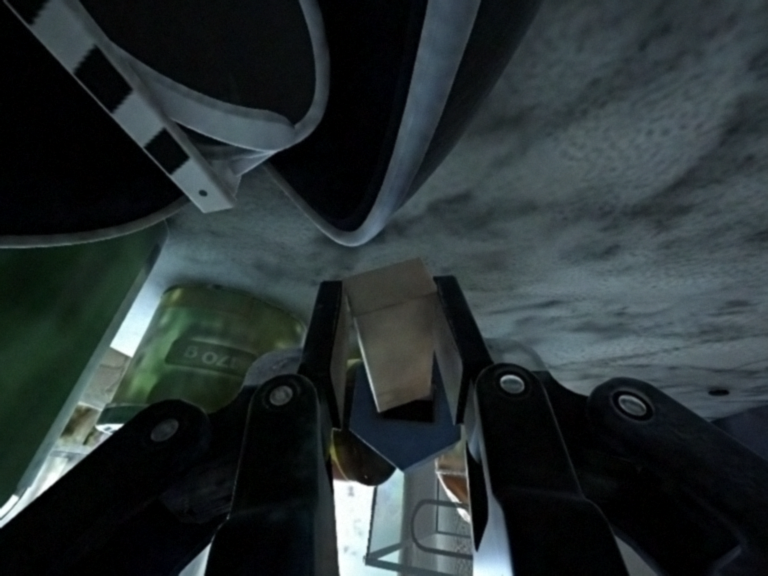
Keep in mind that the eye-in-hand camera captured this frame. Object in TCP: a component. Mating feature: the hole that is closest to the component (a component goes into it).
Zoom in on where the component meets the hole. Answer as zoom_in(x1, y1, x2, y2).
zoom_in(300, 260, 490, 450)
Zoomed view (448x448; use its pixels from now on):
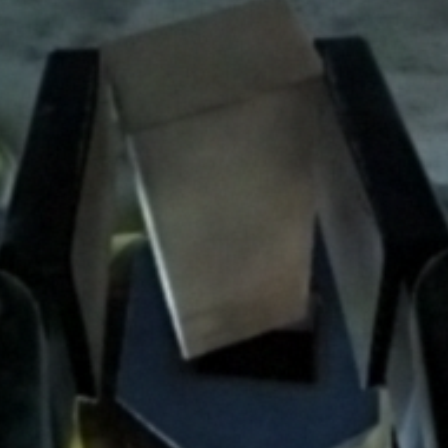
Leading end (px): (234,304)
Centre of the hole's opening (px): (249,331)

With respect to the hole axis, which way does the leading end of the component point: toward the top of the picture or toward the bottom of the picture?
Down

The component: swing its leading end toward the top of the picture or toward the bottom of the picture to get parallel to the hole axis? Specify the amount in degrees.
Up, 7.9°
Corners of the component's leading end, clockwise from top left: (163,290), (279,251), (307,318), (185,360)
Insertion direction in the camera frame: [0.09, 0.51, 0.85]
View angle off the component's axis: 22.2°

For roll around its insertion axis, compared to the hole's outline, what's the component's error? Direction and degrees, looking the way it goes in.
Counterclockwise 23.9°

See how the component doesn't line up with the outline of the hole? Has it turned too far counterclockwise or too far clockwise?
counterclockwise
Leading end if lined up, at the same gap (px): (247,320)
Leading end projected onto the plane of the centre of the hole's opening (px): (236,316)

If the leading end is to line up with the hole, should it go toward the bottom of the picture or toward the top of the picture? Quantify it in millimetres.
Down, 3.1 mm

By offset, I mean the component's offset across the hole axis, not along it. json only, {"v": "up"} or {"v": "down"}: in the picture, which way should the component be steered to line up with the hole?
{"v": "down"}
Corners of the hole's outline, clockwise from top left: (186,282), (319,292), (317,384), (177,371)
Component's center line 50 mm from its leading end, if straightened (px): (216,213)
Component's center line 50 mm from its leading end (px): (221,168)

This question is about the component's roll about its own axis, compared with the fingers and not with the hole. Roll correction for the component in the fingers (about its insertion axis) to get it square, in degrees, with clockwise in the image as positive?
15.2°

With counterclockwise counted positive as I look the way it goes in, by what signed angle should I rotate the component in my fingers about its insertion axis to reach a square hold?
-15.2°

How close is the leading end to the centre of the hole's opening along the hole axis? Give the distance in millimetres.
Unclear from nearly end-on: roughly 0 to 18 mm. A look from the side would help.
